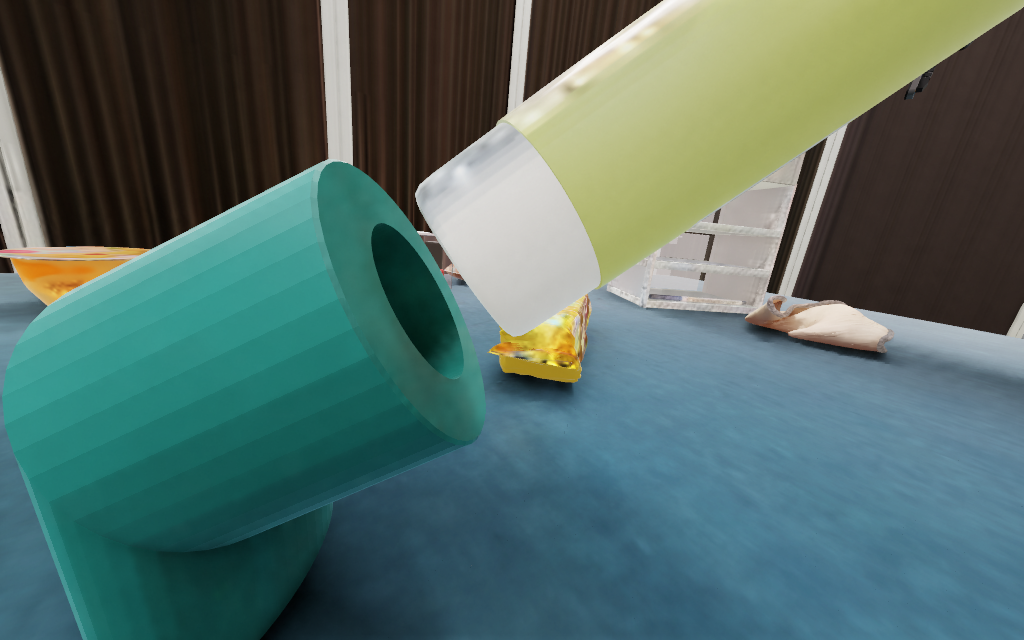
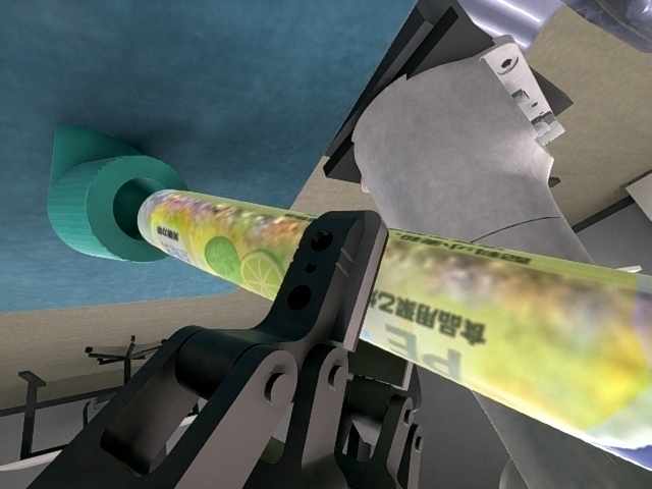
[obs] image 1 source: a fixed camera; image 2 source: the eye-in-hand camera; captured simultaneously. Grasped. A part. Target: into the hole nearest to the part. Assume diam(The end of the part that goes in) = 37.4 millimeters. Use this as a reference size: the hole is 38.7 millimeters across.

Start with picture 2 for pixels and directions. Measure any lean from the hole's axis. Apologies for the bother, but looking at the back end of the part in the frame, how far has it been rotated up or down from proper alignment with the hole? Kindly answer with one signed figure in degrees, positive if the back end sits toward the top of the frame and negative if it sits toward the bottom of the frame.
-7°

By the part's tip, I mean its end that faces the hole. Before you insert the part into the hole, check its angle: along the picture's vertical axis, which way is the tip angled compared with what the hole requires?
Up

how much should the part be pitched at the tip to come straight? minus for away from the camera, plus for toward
+6°

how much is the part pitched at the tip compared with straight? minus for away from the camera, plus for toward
-6°

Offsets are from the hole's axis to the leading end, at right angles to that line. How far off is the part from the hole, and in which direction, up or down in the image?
5.4 mm down

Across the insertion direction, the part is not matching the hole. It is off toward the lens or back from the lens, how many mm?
Back from the lens, 5.5 mm.

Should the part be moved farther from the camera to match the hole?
No
